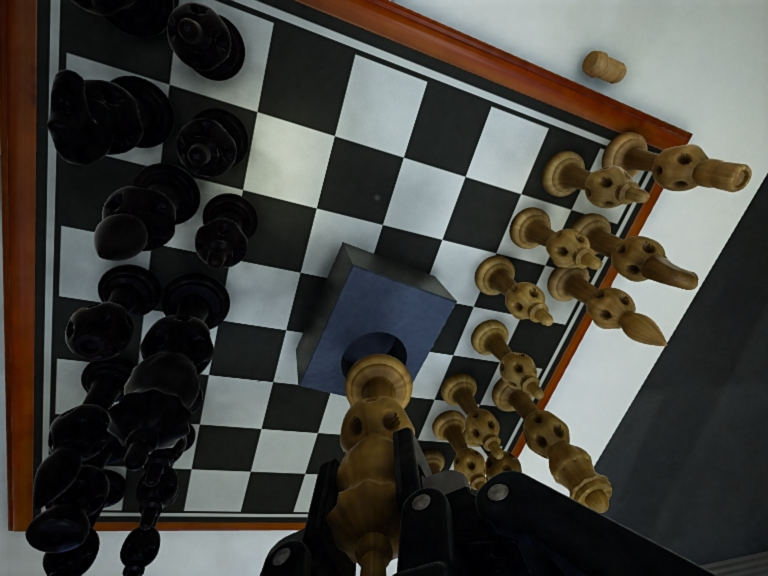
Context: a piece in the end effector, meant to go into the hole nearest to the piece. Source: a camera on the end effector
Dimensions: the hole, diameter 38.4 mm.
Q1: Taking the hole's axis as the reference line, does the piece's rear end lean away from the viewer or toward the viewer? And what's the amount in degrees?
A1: 17° toward

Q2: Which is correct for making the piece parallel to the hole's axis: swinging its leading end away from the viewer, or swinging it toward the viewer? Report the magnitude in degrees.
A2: 17° toward

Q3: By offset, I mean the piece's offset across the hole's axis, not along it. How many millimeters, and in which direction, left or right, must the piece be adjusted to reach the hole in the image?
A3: 2 mm, right

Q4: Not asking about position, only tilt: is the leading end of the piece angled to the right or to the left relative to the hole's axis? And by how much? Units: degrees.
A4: 8° right

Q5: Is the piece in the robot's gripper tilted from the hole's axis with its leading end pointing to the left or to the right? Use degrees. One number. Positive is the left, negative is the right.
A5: -8

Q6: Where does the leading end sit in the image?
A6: x=378, y=384

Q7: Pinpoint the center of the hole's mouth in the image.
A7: x=374, y=361

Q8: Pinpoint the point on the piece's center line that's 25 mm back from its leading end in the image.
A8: x=378, y=406

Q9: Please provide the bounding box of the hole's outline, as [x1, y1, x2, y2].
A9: [341, 332, 406, 389]

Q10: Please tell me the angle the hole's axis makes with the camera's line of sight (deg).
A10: 36

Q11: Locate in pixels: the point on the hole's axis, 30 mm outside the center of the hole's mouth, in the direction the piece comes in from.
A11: x=386, y=394

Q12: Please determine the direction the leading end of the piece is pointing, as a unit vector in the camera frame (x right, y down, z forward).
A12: [0.00, -0.19, 0.98]

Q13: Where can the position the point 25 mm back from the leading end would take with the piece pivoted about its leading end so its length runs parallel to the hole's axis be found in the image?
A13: x=390, y=416

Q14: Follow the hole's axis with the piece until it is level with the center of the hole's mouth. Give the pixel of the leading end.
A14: x=371, y=363
